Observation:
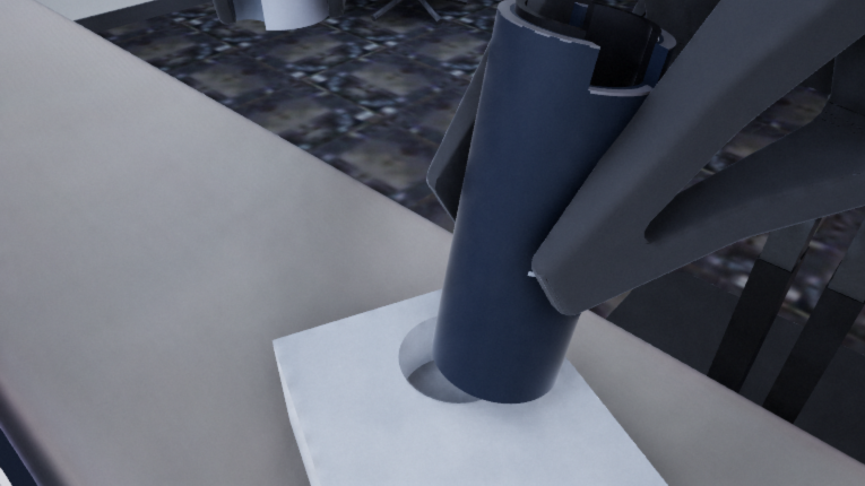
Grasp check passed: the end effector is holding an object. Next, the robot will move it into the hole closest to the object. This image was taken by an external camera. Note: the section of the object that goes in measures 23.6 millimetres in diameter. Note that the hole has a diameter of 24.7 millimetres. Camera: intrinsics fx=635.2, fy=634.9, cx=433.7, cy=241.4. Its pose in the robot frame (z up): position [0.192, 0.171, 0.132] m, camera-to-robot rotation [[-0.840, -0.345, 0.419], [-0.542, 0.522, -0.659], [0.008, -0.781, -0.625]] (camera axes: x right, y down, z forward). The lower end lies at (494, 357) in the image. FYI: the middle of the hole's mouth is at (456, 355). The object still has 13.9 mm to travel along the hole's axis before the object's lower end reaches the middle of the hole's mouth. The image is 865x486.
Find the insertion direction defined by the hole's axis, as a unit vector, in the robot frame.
[0.00, 0.00, -1.00]

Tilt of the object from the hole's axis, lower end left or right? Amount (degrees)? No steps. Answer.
left, 7 deg

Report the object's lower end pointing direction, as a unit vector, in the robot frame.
[0.06, 0.16, -0.99]

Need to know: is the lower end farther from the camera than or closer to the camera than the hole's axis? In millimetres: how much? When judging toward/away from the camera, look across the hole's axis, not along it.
closer, 11.9 mm

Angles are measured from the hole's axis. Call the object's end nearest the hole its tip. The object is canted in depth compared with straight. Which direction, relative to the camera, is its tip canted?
Toward the camera

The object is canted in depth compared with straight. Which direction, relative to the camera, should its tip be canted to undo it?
Away from the camera

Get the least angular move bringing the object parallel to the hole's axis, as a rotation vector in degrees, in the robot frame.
[-9, 4, 0]

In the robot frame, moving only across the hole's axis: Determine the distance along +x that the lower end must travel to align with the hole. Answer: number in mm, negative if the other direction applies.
12.0

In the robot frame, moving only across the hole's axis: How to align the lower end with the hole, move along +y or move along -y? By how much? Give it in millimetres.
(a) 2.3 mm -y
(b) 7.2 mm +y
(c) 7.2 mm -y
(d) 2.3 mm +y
c

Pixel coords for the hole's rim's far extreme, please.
(460, 314)

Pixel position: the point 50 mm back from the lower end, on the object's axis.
(565, 98)

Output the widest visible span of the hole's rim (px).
116 px

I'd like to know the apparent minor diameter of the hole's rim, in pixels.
89 px

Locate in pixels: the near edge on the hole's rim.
(451, 403)

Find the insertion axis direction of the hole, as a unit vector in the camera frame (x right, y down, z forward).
[-0.01, 0.78, 0.63]

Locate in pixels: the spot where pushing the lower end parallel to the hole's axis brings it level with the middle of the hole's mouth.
(489, 404)
